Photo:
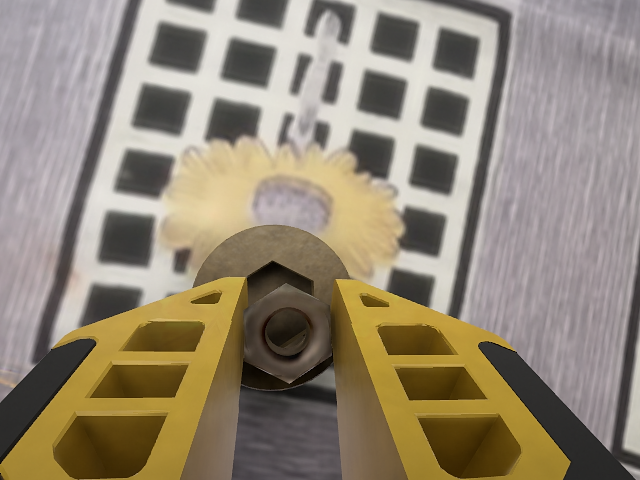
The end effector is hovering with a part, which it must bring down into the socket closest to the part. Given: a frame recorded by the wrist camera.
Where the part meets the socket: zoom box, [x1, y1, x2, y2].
[110, 220, 370, 480]
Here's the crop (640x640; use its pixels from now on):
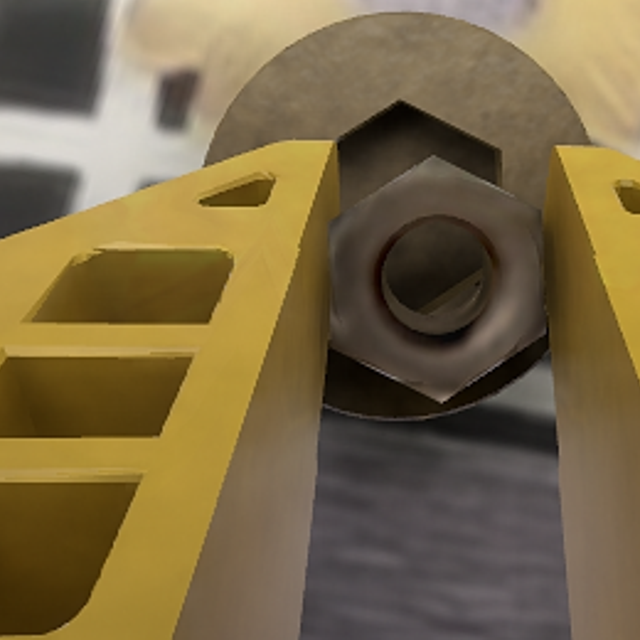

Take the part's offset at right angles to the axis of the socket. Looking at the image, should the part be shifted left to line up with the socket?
Yes

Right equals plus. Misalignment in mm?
3 mm

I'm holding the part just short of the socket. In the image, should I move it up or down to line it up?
up

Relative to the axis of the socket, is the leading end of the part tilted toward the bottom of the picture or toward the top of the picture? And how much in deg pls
0°

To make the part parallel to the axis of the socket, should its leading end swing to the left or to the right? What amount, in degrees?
0°

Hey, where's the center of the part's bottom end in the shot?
(434, 265)

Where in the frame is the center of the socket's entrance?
(403, 212)

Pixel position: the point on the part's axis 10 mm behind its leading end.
(436, 276)

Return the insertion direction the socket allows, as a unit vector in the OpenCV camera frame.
[-0.09, 0.09, 0.99]

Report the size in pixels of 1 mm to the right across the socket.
10.3

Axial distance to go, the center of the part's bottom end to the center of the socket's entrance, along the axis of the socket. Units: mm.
Unclear when looking along the axis: about 0 to 4 mm. A look from the side would help.

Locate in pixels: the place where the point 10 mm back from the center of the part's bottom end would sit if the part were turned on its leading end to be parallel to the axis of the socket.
(436, 276)

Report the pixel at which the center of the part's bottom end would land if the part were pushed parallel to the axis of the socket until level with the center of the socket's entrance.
(434, 264)
